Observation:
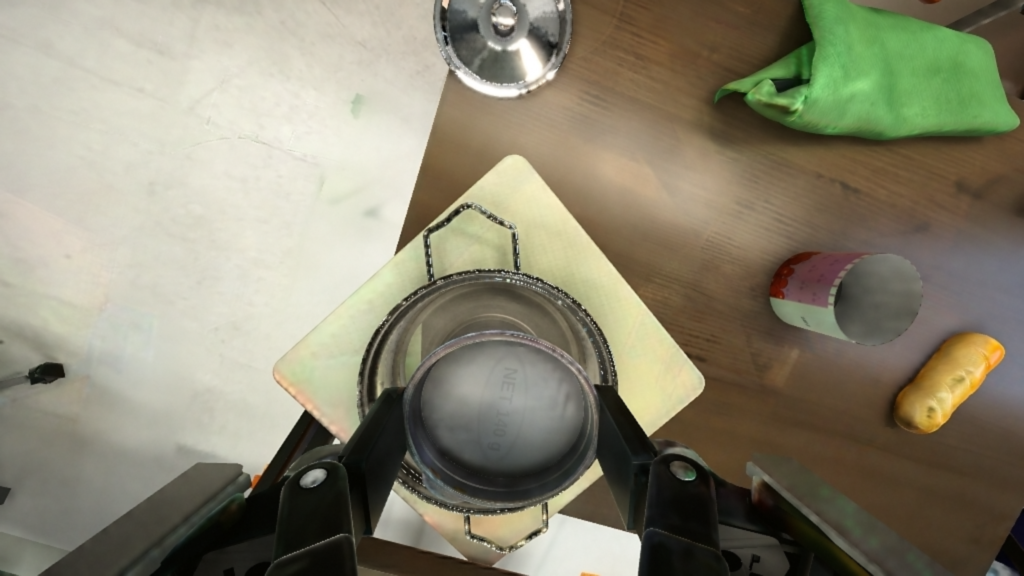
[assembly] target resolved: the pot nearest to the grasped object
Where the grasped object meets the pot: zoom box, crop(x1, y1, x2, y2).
crop(310, 126, 760, 576)
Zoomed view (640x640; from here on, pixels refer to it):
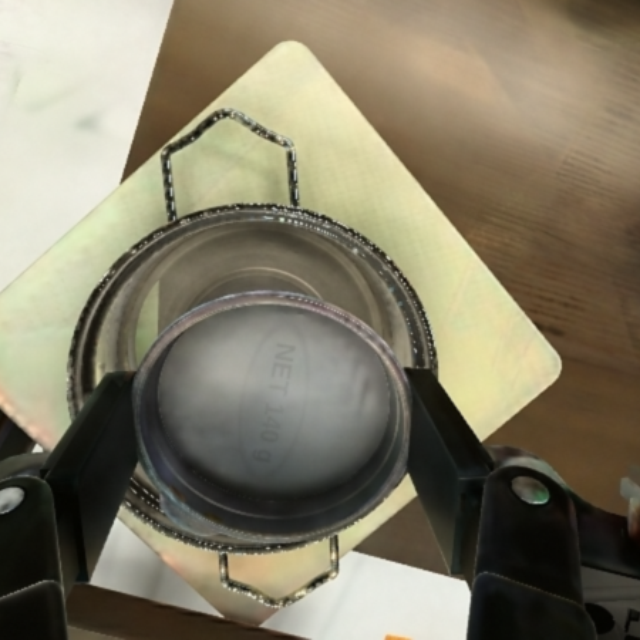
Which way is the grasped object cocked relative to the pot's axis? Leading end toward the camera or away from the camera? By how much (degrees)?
7° toward
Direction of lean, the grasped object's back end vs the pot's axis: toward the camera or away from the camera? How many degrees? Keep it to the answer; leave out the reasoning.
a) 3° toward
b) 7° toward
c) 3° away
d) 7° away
d
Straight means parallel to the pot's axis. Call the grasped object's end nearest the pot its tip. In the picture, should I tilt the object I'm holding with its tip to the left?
Yes
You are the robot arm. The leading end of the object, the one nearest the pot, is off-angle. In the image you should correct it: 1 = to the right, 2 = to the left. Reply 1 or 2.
2
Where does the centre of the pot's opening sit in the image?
(256, 387)
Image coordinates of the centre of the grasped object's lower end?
(273, 404)
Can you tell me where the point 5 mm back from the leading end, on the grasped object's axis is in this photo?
(271, 417)
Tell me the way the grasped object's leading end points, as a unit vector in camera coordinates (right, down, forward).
[0.04, -0.25, 0.97]
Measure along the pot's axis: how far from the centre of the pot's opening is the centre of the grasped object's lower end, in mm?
10 mm
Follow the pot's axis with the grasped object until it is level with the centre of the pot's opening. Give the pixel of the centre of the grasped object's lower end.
(272, 386)
